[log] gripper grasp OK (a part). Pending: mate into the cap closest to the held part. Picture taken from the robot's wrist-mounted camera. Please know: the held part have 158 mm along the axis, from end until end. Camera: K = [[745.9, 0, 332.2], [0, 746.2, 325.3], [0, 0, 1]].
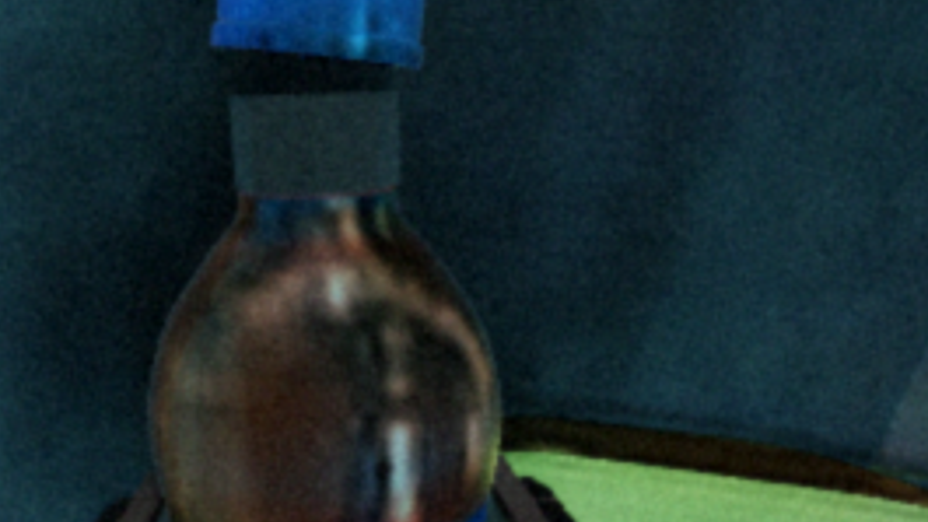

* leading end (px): (314, 93)

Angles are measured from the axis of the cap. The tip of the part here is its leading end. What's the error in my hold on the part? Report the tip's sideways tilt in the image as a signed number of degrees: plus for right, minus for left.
-7°

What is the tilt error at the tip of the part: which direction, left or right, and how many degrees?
Left, 7°
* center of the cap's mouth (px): (317, 57)
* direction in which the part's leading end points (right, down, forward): [-0.03, -0.95, -0.30]
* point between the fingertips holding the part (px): (327, 512)
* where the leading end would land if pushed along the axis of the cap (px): (317, 57)

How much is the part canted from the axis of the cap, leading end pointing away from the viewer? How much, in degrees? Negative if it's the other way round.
+1
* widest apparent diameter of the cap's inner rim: 182 px
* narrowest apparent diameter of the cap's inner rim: 5 px
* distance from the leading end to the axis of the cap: 0.4 mm
